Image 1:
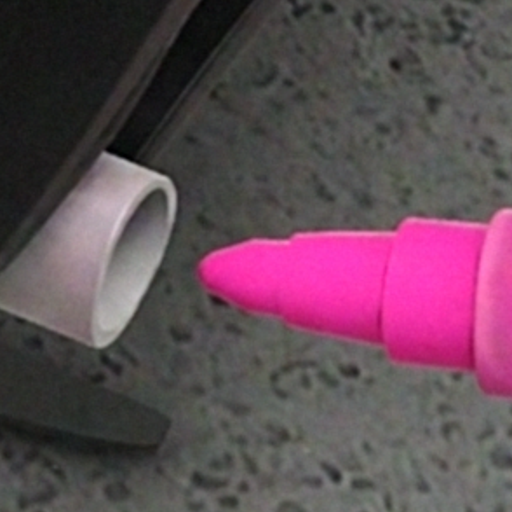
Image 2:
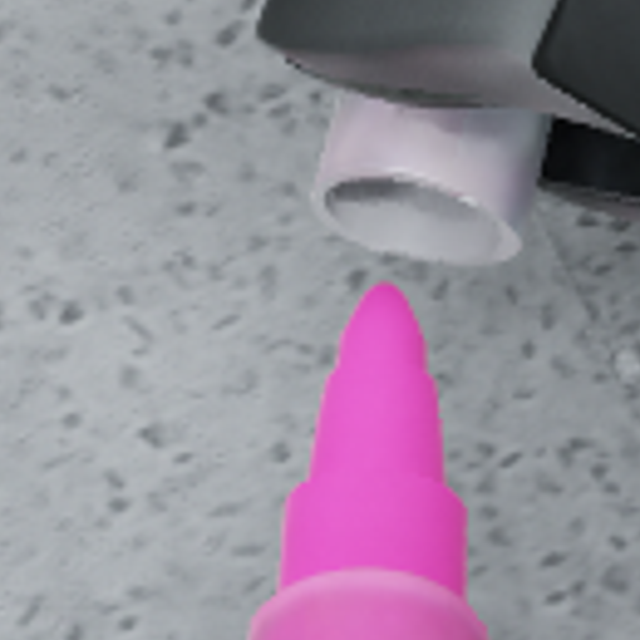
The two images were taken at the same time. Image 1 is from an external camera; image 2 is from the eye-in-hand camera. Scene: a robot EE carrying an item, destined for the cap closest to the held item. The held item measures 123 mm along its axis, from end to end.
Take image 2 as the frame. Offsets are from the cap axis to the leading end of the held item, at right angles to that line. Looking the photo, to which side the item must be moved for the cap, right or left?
Right

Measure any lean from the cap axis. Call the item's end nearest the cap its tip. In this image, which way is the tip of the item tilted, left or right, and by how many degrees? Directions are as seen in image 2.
Left, 9.9 degrees

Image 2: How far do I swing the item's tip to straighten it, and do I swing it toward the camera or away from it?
12.7°, toward the camera

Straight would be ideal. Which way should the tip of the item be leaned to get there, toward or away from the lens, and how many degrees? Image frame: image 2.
Toward the lens, 12.7°

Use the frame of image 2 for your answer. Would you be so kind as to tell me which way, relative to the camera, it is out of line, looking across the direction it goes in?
Toward the camera

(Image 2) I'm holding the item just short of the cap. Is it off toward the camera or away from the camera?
It's off toward the camera.

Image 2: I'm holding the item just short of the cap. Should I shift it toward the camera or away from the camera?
I should shift it away from the camera.
